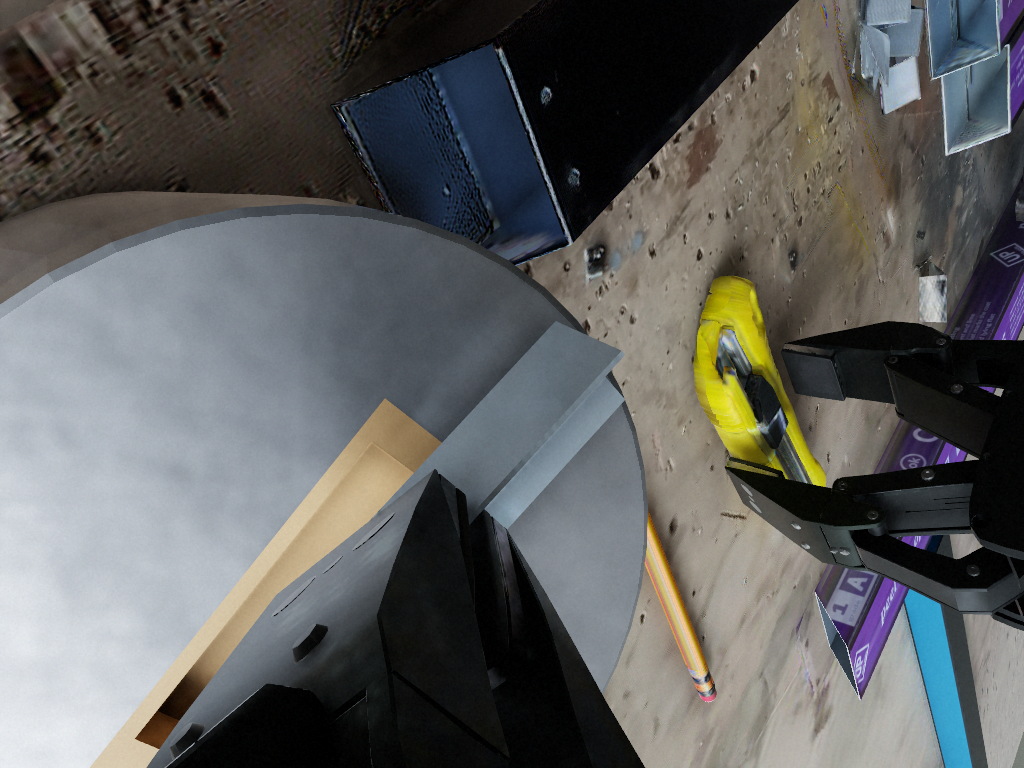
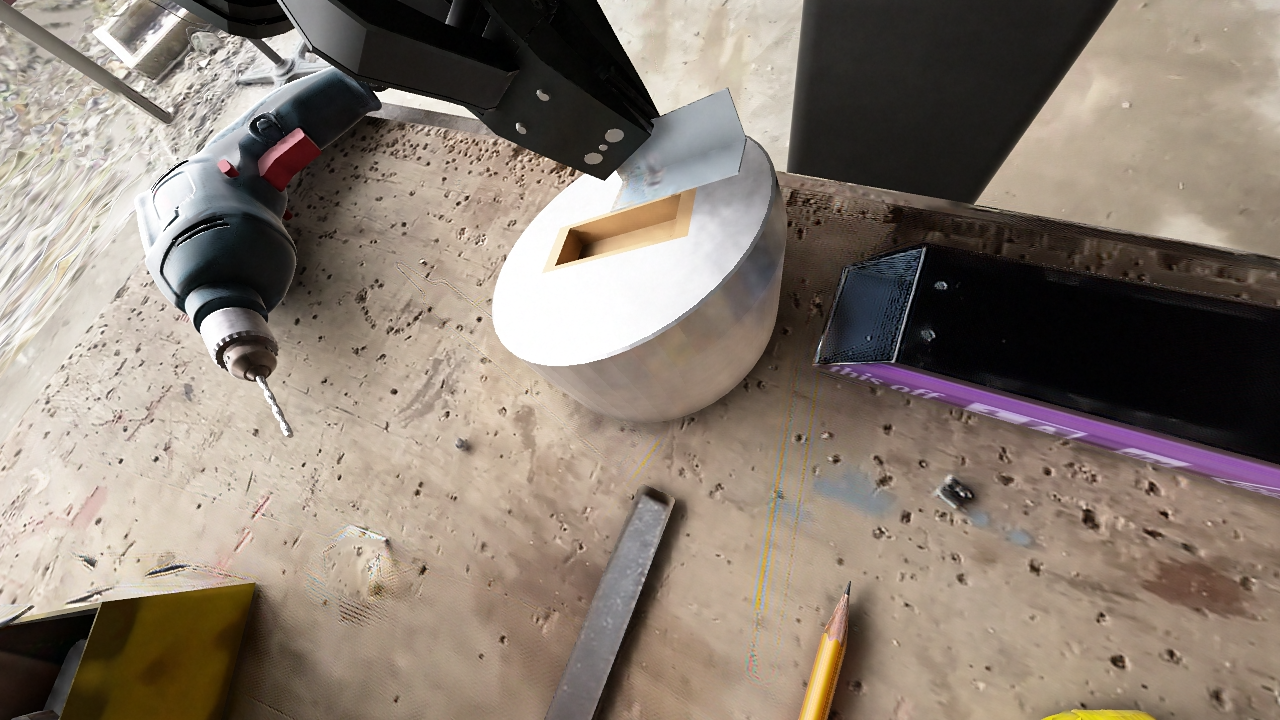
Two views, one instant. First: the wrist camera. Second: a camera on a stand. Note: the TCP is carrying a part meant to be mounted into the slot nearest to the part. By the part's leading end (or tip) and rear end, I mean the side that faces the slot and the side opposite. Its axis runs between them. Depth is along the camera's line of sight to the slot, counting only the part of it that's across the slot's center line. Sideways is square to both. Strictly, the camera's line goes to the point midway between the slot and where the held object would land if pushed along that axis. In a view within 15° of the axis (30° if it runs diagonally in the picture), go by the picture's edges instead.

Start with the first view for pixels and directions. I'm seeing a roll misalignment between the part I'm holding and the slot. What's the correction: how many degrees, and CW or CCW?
4° CCW
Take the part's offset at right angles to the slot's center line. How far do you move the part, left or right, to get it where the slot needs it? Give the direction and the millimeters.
29.9 mm left
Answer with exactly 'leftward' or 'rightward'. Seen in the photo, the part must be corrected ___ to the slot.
leftward
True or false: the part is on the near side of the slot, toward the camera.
True
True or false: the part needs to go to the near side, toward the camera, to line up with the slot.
False
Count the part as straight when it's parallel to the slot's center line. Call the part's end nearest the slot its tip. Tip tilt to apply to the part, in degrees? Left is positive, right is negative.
+2°
